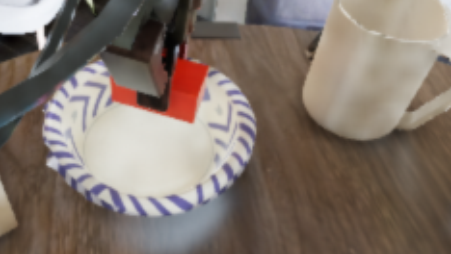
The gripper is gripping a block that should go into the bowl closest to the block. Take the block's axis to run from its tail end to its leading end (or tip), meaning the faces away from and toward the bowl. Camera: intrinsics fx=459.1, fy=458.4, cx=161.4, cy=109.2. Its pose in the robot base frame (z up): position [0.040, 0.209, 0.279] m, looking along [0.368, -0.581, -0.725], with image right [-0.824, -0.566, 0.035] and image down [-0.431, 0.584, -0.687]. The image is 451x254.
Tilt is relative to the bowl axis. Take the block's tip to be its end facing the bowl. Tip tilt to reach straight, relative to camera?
4° toward the camera.
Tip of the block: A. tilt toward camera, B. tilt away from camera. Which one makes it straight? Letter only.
A
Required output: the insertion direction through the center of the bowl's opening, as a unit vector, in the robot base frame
[0.00, 0.00, -1.00]
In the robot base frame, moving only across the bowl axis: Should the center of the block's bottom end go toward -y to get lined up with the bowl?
no
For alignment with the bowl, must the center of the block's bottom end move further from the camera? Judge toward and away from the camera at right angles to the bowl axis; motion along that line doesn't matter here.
no
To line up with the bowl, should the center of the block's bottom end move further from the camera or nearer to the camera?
nearer
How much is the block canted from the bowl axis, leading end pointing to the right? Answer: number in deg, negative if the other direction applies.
-1
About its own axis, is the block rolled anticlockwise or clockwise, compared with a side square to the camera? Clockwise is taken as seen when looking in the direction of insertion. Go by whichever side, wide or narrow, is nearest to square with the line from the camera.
clockwise
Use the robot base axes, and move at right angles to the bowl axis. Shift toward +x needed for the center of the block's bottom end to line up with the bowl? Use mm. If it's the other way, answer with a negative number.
-2
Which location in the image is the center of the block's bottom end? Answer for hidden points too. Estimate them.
(158, 97)
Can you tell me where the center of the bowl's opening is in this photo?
(151, 117)
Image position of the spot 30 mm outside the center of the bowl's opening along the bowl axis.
(152, 86)
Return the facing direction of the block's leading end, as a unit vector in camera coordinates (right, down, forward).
[-0.05, 0.63, 0.77]
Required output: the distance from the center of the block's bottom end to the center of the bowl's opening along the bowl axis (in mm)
10 mm
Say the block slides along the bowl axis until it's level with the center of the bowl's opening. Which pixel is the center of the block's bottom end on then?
(157, 107)
